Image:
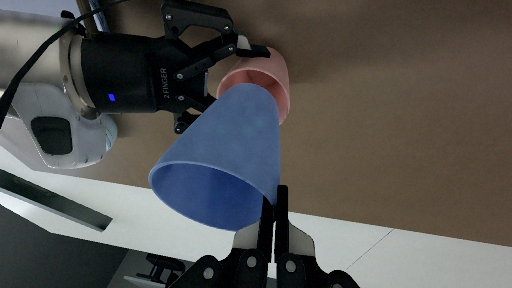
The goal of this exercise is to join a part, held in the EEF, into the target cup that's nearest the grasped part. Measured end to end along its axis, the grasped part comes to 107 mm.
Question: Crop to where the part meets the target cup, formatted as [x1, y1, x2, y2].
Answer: [130, 10, 390, 270]
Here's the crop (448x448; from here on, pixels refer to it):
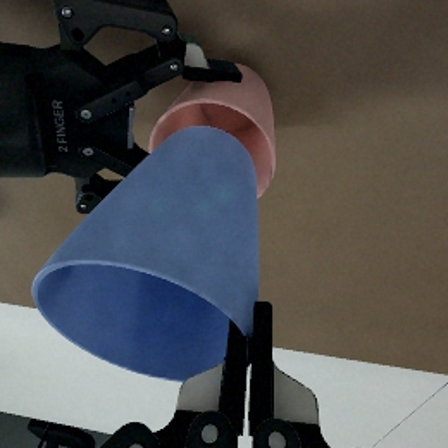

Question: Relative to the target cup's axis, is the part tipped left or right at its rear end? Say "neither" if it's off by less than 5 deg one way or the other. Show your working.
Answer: Leading end at (207, 168)
50 mm back along its center line: (184, 227)
If it were straight, that would be at (187, 226)
The difference has a component of 2.9 px left
At about 2.1 px/mm, that's 2.9 / 2.1 = 1.4 mm
Its rear end leans asin(1.4 / 50) = 2° that way, so its leading end points right
Final answer: neither

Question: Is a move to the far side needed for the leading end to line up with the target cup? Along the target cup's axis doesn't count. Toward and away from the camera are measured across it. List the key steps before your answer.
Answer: Leading end at (207, 168), target cup at (210, 162)
Gap along the axis ≈ 13.7 mm
Pushed straight in, it lands at (211, 156)
Its miss has a component of 6.4 px to the near side
Scale that way ≈ 1.38 px/mm
Offset = 6.4 / 1.38 = 4.6 mm
Final answer: yes

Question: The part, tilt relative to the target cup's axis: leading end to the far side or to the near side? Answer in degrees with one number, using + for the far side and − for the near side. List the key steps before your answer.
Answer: If it were straight, the part would be seen about 35° from end-on
It's seen about 37° from end-on
Its rear end leans 37 - 35 = 2° to the far side, so its leading end points to the near side
Final answer: -2

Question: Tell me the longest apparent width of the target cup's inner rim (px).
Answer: 122 px

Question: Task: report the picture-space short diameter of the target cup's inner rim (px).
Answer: 102 px

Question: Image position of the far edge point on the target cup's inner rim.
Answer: (196, 205)

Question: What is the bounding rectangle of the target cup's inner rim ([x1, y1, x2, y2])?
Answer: [152, 103, 271, 208]

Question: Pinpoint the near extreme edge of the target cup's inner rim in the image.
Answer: (229, 107)

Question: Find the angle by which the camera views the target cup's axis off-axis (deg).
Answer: 34 deg

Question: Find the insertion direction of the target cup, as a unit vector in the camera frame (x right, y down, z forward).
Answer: [0.17, -0.68, 0.71]

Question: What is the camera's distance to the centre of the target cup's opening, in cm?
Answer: 21.3 cm

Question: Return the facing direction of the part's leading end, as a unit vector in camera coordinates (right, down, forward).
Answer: [0.21, -0.70, 0.69]
